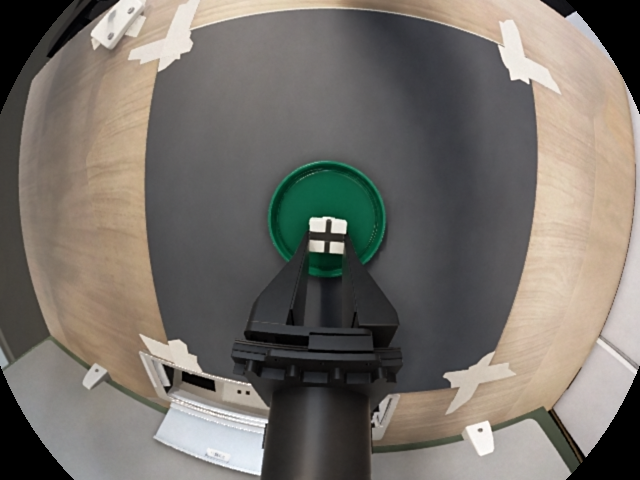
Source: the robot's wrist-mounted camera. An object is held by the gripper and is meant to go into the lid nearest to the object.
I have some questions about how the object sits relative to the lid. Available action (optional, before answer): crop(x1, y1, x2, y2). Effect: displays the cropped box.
crop(200, 130, 440, 370)
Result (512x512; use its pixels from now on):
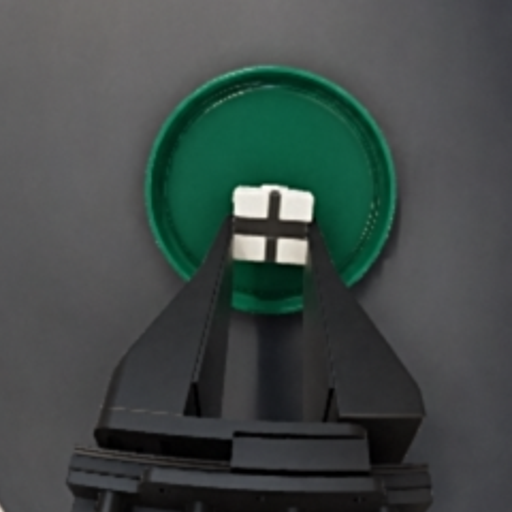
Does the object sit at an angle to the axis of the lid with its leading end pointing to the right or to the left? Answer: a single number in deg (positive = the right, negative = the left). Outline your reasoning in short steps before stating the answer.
Leading end at (268, 220)
10 mm back along its center line: (267, 226)
If it were straight, that would be at (266, 226)
The difference has a component of 0.8 px to the right
At about 3.06 px/mm, that's 0.8 / 3.06 = 0.3 mm
Its tail end leans asin(0.3 / 10) = 2° that way, so its leading end points to the left
Answer: -2
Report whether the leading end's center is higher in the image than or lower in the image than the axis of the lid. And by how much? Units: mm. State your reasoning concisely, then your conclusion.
Leading end at (268, 220), lid at (269, 194)
Gap along the axis ≈ 7.5 mm
Pushed straight in, it lands at (269, 216)
Its miss has a component of 21.8 px toward the bottom of the picture
Scale that way ≈ 2.74 px/mm
Offset = 21.8 / 2.74 = 8.0 mm
Answer: lower, 8.0 mm
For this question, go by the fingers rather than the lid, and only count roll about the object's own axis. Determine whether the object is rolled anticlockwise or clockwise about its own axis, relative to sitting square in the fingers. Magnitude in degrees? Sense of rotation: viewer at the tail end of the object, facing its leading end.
clockwise, 2°
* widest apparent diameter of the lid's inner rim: 240 px
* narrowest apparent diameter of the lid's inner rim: 236 px
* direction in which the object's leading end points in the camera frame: [0.04, -0.22, 0.97]
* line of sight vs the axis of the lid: 8°
